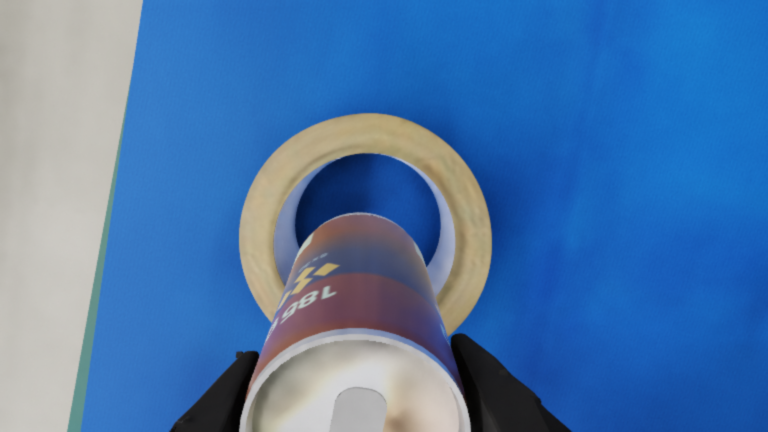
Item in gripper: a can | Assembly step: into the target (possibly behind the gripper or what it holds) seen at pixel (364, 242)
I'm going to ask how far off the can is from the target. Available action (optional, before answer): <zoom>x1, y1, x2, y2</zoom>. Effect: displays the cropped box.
<zoom>200, 22, 610, 432</zoom>
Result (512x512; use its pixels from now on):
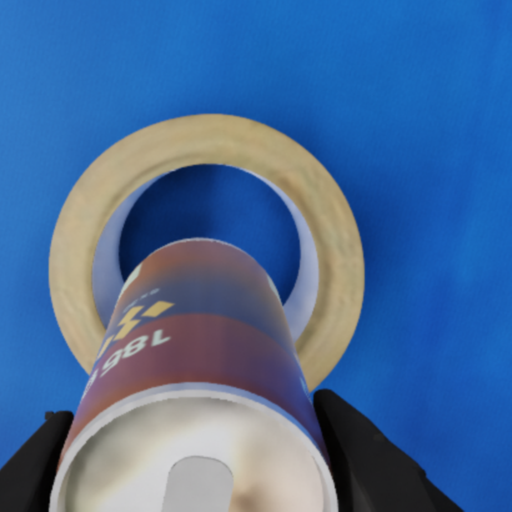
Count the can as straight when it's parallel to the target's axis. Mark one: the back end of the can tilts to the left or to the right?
right
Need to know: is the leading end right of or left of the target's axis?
Left
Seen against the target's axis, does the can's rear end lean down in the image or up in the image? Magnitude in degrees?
Down, 8°
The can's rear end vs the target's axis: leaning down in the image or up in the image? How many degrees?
Down, 8°
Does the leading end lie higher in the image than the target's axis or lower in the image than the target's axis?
Lower
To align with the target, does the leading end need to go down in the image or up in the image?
Up
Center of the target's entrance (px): [205, 275]
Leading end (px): [200, 312]
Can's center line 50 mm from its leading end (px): [198, 384]
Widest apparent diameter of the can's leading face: 155 px
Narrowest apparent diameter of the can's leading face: 145 px
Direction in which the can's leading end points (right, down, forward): [-0.03, -0.26, 0.97]
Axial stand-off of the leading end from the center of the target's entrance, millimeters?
Hard to tell when looking along the axis: probably 3 to 27 mm. A look from the side would help.
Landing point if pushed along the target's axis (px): [201, 305]
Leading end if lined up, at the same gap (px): [204, 281]
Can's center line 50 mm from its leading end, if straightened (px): [192, 357]
